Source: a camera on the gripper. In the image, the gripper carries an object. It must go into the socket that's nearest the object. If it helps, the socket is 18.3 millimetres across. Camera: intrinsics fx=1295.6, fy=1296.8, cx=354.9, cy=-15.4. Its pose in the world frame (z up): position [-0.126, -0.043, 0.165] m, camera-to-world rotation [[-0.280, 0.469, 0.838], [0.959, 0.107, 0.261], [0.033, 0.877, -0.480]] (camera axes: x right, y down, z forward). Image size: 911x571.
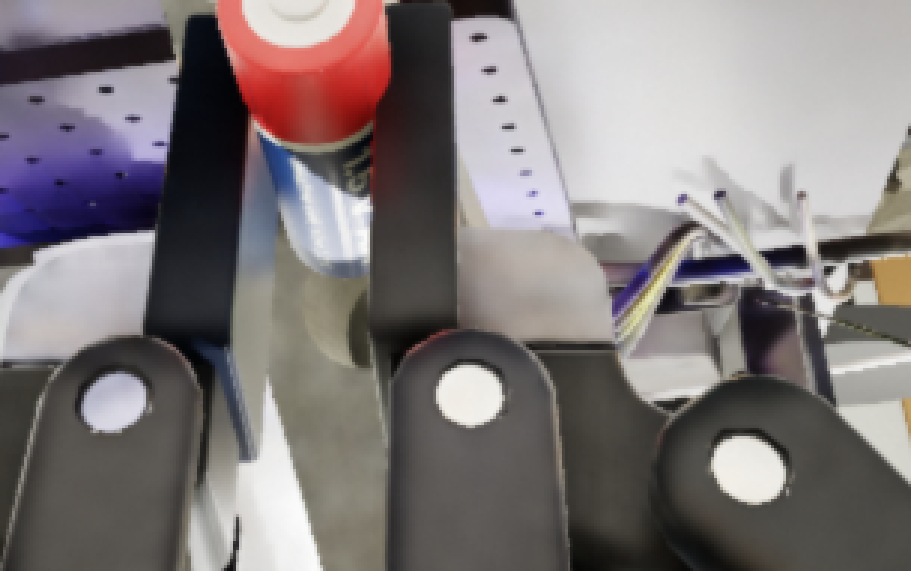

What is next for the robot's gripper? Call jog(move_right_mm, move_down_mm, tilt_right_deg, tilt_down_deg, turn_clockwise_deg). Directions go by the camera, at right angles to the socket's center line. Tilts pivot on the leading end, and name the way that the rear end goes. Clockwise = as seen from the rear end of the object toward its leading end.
jog(-6.1, 1.7, -14, 4, 0)
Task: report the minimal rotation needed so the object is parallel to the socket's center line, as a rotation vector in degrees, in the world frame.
[-2, 3, 14]
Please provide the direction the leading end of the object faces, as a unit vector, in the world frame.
[0.93, 0.35, 0.07]
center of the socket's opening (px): (366, 297)
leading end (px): (347, 222)
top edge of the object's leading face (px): (348, 166)
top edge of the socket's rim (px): (366, 230)
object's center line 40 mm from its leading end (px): (311, 53)
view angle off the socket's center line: 23 degrees
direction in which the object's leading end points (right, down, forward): [0.08, 0.53, 0.84]
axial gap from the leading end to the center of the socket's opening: 26.5 mm
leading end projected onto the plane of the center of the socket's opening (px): (410, 280)
